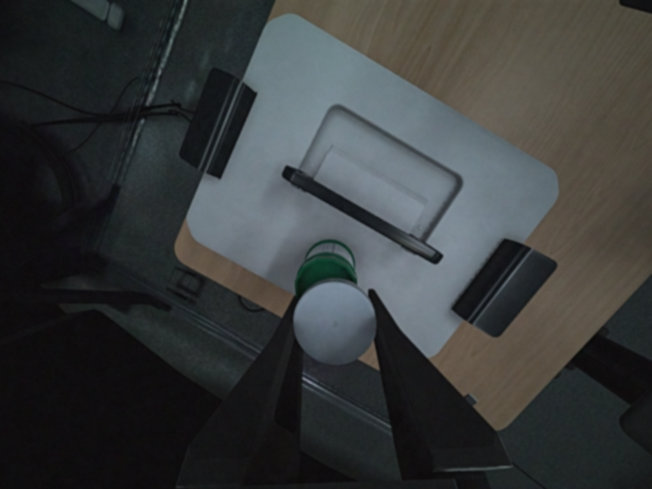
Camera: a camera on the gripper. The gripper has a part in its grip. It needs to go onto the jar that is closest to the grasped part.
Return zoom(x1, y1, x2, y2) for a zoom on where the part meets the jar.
zoom(270, 220, 430, 380)
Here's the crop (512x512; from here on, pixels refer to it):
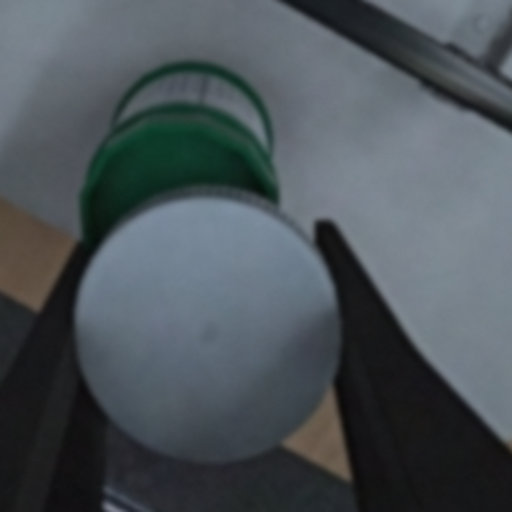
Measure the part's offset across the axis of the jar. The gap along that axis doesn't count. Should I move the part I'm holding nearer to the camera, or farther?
I should move it nearer.
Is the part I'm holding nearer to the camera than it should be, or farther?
It's farther than it should be.
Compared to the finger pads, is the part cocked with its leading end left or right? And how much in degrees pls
1° right
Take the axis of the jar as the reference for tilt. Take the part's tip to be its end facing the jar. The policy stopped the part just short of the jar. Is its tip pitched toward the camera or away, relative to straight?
Its tip is pitched away from the camera.
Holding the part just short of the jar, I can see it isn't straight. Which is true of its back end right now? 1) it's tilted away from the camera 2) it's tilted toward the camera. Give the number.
2
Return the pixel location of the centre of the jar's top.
[178, 219]
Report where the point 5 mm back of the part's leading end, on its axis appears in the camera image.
[206, 321]
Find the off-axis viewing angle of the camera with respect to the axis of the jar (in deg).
23
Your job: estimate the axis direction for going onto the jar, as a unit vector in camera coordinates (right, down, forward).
[0.06, -0.19, 0.98]
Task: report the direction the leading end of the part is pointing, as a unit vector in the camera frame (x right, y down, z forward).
[0.08, -0.01, 1.00]
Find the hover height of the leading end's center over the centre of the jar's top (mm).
8.5
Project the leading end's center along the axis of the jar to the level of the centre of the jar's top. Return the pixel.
[209, 285]
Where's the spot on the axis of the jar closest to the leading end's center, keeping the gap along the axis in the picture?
[174, 239]
